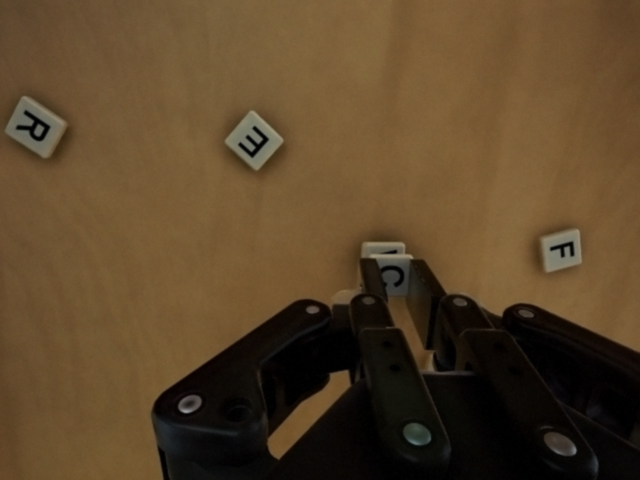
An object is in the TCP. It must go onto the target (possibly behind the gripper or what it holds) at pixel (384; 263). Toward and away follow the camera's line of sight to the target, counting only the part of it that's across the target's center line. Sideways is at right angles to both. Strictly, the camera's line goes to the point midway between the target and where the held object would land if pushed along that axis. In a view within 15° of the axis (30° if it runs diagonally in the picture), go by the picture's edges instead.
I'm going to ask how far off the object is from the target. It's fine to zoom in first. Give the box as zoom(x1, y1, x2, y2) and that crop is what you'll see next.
zoom(340, 220, 440, 320)
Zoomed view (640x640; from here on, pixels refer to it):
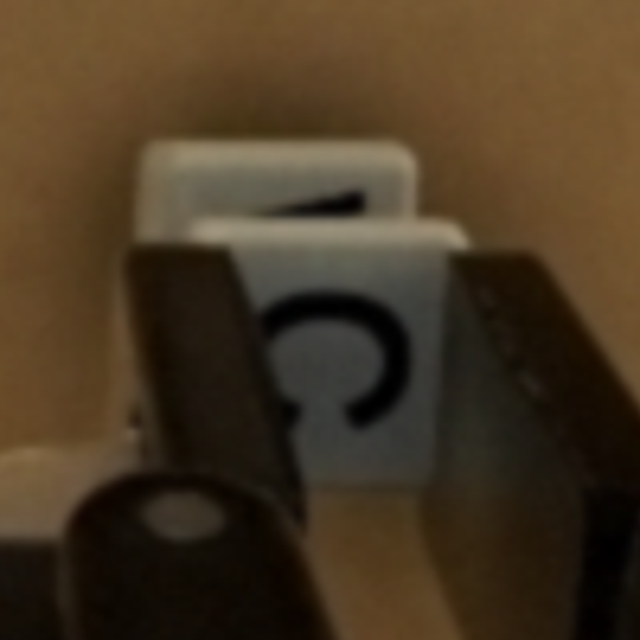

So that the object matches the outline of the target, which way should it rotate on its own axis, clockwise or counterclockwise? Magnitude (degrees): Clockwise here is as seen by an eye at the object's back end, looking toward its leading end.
0°
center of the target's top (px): (285, 276)
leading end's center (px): (314, 345)
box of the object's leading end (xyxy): [172, 214, 461, 472]
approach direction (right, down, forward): [-0.04, -0.31, 0.95]
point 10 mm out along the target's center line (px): (313, 329)
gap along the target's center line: 12.5 mm
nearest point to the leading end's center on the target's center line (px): (320, 344)
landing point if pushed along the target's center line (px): (280, 277)
